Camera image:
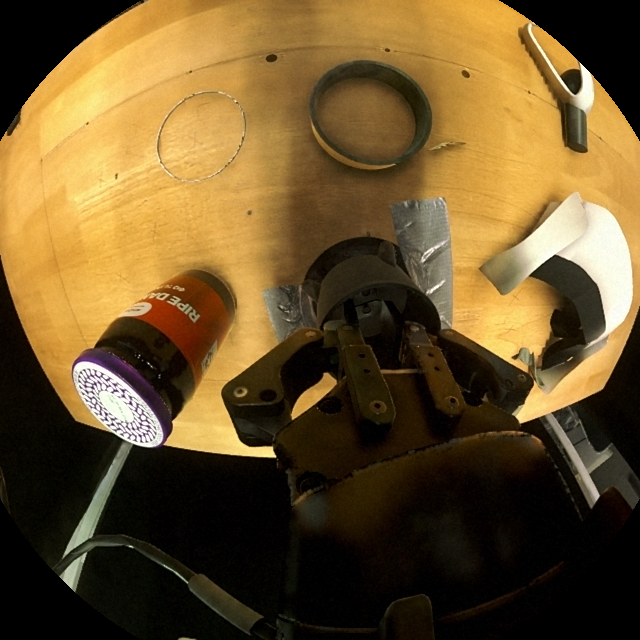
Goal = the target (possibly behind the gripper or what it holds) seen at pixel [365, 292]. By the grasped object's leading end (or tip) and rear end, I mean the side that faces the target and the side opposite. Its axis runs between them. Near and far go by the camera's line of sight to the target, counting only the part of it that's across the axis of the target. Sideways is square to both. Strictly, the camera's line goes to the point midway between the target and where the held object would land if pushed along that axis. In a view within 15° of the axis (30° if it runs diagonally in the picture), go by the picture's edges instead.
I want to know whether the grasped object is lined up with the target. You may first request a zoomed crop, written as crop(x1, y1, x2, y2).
crop(320, 260, 420, 360)
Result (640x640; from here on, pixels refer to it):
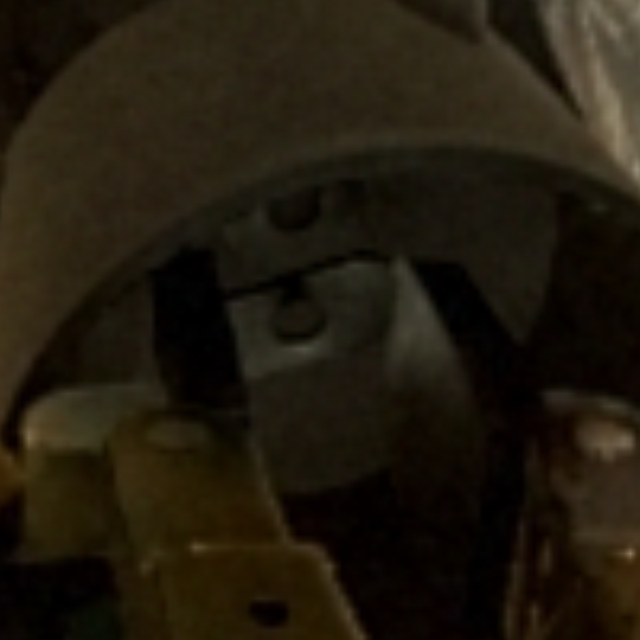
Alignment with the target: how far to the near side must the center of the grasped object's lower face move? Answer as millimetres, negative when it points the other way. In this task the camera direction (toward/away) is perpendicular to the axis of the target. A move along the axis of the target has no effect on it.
-3.2
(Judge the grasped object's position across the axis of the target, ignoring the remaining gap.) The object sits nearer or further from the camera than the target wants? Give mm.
Nearer, 3.2 mm.
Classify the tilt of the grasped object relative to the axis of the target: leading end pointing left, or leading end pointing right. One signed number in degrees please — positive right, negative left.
+1.0
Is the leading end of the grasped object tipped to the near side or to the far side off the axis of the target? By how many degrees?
Near side, 0.9°
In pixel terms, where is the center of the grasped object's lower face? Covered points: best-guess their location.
(295, 312)
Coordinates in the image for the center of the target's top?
(294, 207)
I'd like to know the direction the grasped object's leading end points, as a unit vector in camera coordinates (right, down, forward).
[0.01, -0.48, 0.88]
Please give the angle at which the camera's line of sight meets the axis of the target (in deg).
23.4°
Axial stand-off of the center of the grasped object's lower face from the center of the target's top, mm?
33.5 mm
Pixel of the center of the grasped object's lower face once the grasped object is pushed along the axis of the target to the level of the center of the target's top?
(251, 199)
